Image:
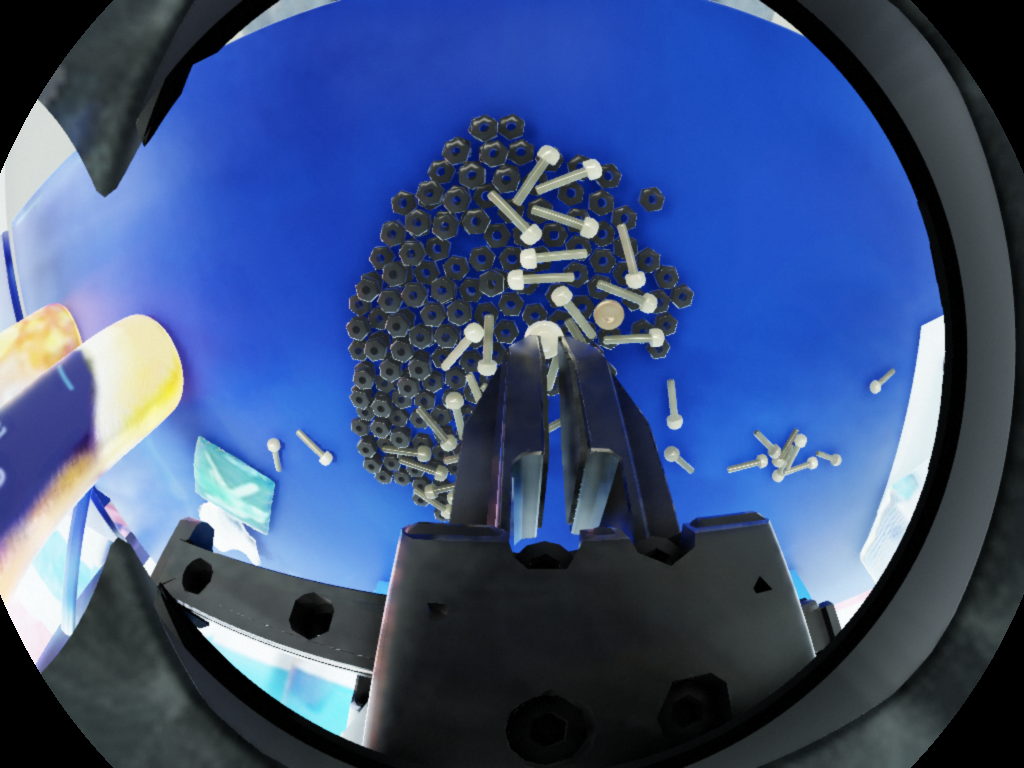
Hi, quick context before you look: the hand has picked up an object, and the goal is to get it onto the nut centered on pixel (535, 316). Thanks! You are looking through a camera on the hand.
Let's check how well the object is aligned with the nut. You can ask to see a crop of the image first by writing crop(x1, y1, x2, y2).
crop(500, 280, 600, 380)
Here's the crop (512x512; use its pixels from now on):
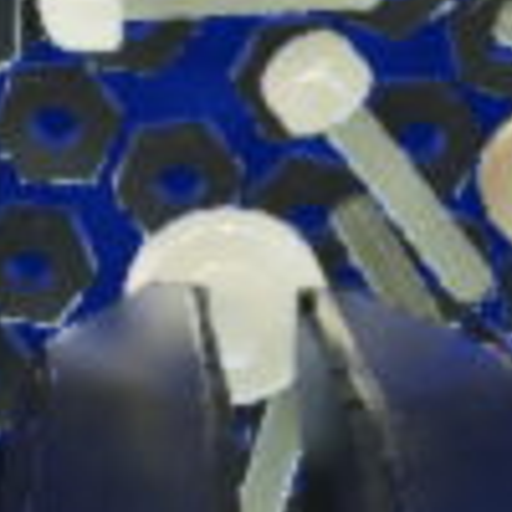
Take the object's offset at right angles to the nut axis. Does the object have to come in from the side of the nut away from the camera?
Yes
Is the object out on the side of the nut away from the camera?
Yes
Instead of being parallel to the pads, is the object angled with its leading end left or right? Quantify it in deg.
1° left
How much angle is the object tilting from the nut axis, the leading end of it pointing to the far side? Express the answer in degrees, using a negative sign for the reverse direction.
-3
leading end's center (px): [224, 302]
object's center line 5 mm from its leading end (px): [230, 337]
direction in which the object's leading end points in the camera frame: [0.01, -0.50, 0.87]
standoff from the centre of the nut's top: 13 mm
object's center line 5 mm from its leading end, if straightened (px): [228, 333]
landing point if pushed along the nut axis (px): [215, 233]
